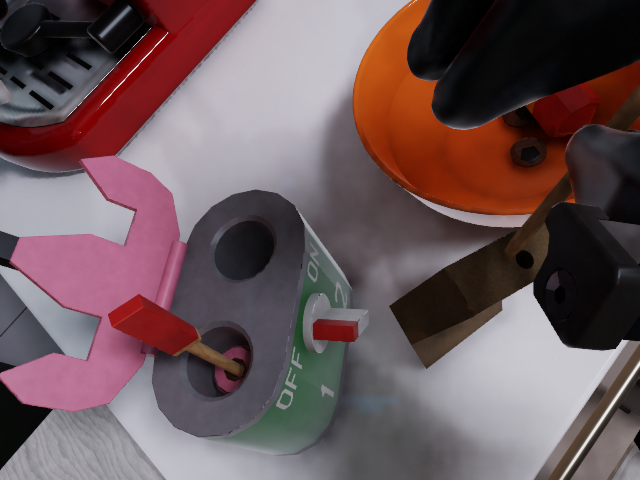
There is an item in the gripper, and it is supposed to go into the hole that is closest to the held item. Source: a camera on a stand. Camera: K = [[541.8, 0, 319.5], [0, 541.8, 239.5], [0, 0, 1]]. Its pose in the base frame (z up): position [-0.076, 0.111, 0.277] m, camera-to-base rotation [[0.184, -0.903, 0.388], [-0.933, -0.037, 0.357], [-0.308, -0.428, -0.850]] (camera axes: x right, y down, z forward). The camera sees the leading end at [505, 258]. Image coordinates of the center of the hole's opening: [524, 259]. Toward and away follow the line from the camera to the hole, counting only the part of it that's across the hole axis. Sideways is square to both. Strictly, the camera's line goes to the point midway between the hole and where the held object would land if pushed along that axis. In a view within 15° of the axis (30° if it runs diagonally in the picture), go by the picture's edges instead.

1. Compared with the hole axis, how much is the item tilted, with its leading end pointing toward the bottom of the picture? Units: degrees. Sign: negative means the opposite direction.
14
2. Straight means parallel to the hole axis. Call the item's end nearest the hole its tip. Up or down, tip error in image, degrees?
Down 14°
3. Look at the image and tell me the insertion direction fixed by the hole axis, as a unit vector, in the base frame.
[0.00, 0.52, -0.85]
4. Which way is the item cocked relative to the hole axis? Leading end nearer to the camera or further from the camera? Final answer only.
Nearer
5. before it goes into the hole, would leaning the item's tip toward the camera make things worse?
yes
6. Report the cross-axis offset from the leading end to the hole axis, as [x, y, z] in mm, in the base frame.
[2.1, -7.1, -4.4]
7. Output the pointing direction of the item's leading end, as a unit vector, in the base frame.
[-0.27, 0.46, -0.85]
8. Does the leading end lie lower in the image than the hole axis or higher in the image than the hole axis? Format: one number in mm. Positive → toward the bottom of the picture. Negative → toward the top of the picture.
-4
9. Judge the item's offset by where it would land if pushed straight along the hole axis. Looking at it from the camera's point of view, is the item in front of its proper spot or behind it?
front
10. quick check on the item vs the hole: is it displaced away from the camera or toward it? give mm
toward the camera, 8 mm
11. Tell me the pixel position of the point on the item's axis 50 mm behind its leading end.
[589, 158]
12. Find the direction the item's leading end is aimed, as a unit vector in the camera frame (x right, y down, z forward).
[-0.21, 0.59, 0.78]
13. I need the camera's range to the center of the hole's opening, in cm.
20.9 cm
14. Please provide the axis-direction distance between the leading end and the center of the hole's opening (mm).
1 mm
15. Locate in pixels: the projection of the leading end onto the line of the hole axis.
[526, 258]
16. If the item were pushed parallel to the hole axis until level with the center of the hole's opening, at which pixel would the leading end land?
[503, 258]
